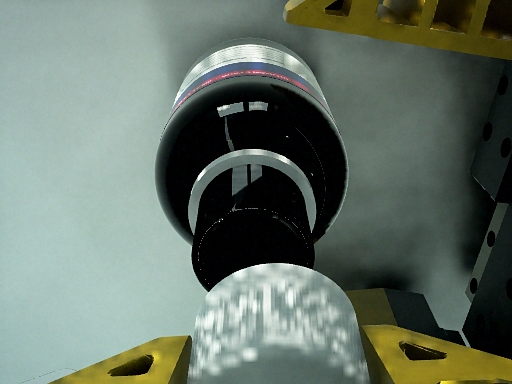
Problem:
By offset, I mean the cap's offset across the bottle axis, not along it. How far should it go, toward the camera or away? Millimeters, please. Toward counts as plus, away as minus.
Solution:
+5.9 mm

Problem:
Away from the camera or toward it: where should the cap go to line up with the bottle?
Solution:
Toward it

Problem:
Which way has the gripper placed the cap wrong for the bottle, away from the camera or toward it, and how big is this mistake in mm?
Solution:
Away from the camera, 5.9 mm.

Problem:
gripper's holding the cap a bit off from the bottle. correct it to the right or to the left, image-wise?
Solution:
to the left
